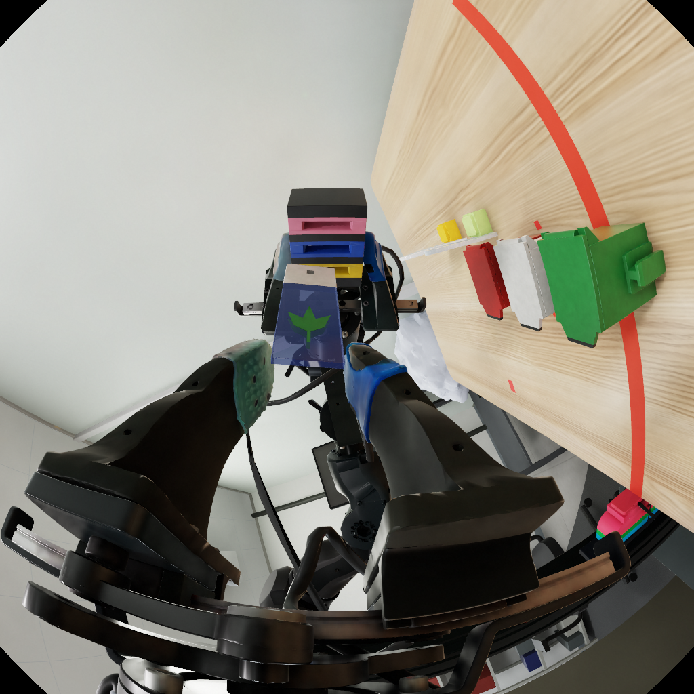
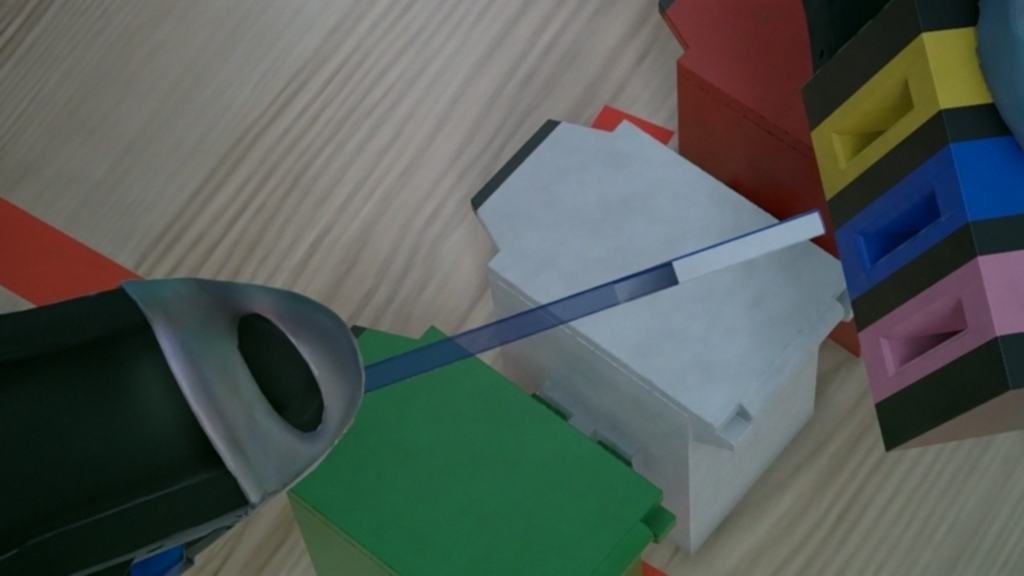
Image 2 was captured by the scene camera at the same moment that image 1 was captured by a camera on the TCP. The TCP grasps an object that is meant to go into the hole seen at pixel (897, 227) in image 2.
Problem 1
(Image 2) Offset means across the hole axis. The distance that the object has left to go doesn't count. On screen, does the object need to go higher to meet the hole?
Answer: No

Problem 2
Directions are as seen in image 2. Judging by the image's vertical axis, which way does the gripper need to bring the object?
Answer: Down

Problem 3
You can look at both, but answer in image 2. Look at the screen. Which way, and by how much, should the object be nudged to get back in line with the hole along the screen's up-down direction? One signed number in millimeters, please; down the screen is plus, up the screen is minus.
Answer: +1.4 mm

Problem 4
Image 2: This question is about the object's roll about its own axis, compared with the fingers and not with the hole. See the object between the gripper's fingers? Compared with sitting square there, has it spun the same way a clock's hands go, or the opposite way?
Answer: It has spun the same way as a clock's hands, by 7.8°.

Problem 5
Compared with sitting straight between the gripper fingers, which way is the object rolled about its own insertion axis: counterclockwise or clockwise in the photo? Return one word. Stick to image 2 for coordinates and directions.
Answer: clockwise

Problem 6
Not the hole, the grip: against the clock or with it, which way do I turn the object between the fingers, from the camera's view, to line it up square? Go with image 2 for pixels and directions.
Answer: against

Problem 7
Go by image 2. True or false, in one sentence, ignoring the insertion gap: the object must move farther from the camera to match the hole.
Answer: True, it must move farther from the camera.

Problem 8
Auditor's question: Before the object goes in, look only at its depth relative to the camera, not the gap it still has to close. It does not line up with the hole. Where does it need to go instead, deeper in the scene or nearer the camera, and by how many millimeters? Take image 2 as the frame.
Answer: Deeper in the scene, 8.9 mm

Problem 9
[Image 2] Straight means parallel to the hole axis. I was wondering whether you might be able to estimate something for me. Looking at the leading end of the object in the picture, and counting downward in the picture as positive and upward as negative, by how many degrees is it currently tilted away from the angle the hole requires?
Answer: -10.4°

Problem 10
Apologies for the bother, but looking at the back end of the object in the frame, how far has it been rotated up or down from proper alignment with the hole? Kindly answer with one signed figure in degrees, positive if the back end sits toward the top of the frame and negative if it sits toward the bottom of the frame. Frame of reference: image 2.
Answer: -10.4°

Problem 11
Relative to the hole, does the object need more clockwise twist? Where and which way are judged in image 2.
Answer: No.

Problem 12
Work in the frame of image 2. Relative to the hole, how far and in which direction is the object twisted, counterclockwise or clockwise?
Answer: It's twisted 7.9° clockwise.

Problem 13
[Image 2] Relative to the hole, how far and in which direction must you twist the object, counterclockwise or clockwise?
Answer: Twist it 7.9° counterclockwise.
